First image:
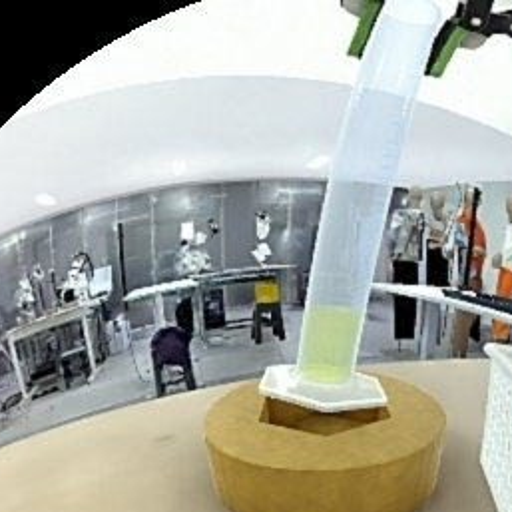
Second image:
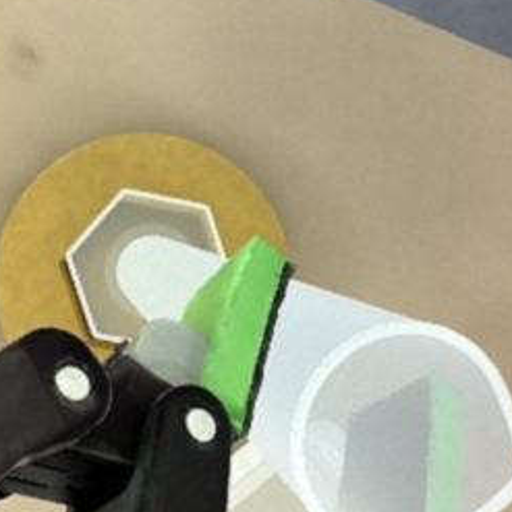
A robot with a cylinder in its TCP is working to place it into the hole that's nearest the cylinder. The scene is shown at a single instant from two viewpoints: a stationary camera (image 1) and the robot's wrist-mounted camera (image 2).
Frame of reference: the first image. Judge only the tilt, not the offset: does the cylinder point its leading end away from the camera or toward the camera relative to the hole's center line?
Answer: Toward
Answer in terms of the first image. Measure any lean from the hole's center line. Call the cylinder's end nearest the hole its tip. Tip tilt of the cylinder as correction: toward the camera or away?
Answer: As correction, the tip should be tilted 2° away from the camera.
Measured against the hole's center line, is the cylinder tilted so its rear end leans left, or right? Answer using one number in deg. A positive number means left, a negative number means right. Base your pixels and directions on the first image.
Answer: -8
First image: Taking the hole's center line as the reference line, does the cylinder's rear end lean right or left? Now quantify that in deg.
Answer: Right, 8°
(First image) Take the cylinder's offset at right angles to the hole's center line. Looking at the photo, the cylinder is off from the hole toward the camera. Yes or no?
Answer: No
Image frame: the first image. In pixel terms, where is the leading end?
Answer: [322, 387]
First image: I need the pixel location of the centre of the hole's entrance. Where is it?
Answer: [324, 404]
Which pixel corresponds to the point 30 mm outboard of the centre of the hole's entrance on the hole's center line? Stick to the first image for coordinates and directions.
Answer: [324, 352]
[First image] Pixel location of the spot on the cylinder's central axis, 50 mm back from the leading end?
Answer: [336, 299]
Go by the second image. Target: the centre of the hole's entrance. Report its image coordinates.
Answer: [143, 279]
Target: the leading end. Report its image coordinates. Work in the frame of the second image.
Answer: [150, 270]
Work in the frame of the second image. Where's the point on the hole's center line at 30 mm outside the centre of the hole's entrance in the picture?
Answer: [144, 282]
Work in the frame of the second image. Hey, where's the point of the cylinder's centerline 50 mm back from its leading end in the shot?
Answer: [169, 282]
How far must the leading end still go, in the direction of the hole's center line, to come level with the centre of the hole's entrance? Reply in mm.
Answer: 8.2 mm
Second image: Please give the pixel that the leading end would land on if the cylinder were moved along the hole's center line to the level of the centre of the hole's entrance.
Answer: [150, 269]
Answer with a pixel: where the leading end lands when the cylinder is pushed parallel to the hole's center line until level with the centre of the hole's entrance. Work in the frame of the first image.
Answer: [322, 400]
